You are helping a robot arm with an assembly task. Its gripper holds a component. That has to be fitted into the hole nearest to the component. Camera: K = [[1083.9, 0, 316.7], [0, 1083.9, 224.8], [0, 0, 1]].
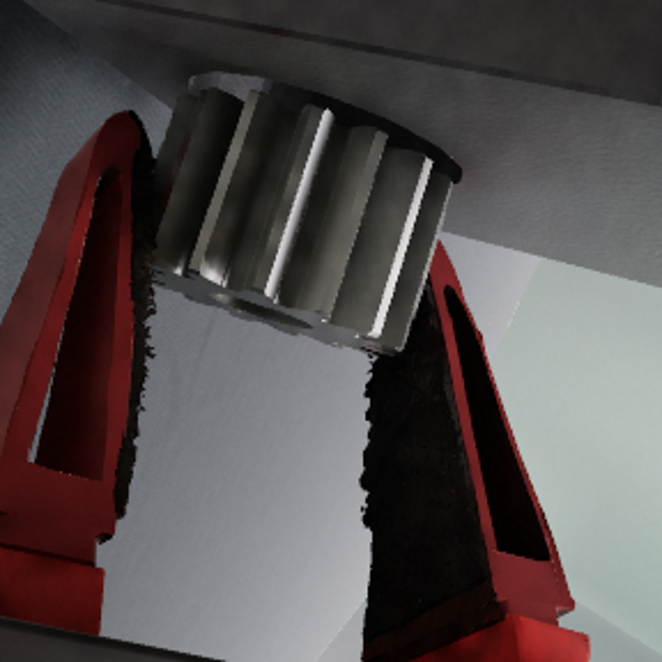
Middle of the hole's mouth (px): [324, 133]
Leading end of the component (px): [314, 148]
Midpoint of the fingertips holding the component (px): [289, 189]
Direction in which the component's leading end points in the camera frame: [0.30, -0.93, 0.19]
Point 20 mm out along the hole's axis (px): [280, 259]
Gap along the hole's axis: 3 mm
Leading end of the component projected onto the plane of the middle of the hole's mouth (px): [321, 129]
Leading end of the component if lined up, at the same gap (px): [318, 152]
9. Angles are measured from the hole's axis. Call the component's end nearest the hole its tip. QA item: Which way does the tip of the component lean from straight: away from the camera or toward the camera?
The tip leans 2.9° away from the camera.
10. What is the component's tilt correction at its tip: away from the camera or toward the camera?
The tip needs 2.9° toward the camera.
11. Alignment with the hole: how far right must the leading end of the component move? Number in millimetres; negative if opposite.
1
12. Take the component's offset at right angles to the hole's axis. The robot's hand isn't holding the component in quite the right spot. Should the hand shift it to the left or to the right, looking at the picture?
It should shift it to the right.
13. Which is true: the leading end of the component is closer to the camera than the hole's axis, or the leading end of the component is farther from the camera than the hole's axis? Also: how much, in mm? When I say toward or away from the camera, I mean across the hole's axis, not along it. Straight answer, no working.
Closer, 2 mm
